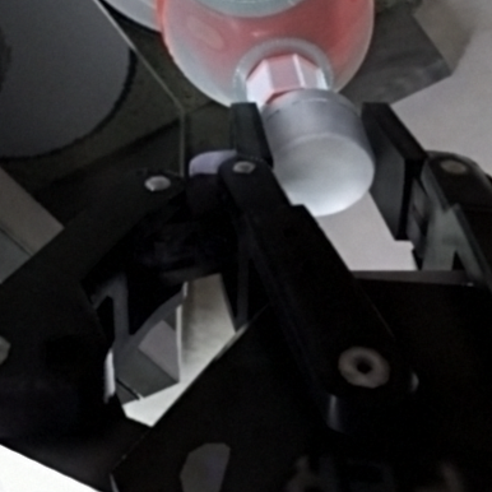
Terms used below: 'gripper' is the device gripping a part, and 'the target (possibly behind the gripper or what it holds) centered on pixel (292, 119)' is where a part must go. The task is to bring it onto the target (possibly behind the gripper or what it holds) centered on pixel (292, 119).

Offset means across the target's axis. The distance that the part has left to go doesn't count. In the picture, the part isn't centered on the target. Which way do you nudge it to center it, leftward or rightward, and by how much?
Leftward, 3.3 mm

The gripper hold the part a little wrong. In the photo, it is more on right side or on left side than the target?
Right side

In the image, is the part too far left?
No

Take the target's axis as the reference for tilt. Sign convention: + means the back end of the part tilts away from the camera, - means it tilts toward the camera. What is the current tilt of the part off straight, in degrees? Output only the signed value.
+2.6

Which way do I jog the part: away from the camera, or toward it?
toward
